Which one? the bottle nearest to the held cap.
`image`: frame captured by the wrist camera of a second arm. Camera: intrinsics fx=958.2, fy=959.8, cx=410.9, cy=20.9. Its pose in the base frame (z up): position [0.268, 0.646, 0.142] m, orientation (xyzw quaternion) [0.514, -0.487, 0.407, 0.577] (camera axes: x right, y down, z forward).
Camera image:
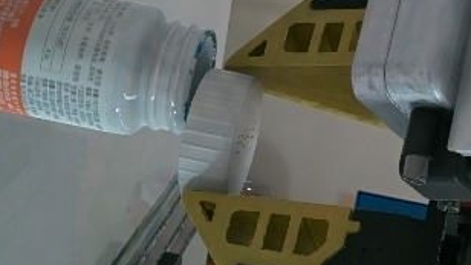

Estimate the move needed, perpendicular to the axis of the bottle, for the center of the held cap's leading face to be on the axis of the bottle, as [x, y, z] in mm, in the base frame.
[13.6, -10.6, 0.0]

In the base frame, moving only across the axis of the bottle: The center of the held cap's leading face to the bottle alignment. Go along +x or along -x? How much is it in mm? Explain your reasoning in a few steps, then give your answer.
Move down in the image ≈ -15.9 mm, along [-0.96, 0.27, 0.00]
Move farther from the camera ≈ 6.5 mm, along [-0.27, -0.96, 0.00]
x: -15.9 × -0.96 + 6.5 × -0.27 = 13.5 mm
Answer: 13.5 mm +x

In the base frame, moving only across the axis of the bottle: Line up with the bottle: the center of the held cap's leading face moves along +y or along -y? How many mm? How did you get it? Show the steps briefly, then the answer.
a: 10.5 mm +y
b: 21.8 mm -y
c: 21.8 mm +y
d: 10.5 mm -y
Move down in the image ≈ -15.9 mm, along [-0.96, 0.27, 0.00]
Move farther from the camera ≈ 6.5 mm, along [-0.27, -0.96, 0.00]
y: -15.9 × 0.27 + 6.5 × -0.96 = -10.5 mm
Answer: d
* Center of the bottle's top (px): [202, 82]
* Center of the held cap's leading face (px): [199, 131]
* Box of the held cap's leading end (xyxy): [177, 67, 220, 196]
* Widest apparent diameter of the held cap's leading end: 132 px
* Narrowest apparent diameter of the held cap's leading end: 31 px
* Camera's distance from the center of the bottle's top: 32.5 cm
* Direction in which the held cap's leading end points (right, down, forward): [-0.98, -0.19, 0.05]

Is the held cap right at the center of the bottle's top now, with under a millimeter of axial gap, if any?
No
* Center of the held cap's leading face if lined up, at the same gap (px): [214, 84]
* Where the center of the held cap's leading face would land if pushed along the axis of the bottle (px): [187, 129]
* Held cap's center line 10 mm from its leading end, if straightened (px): [230, 137]
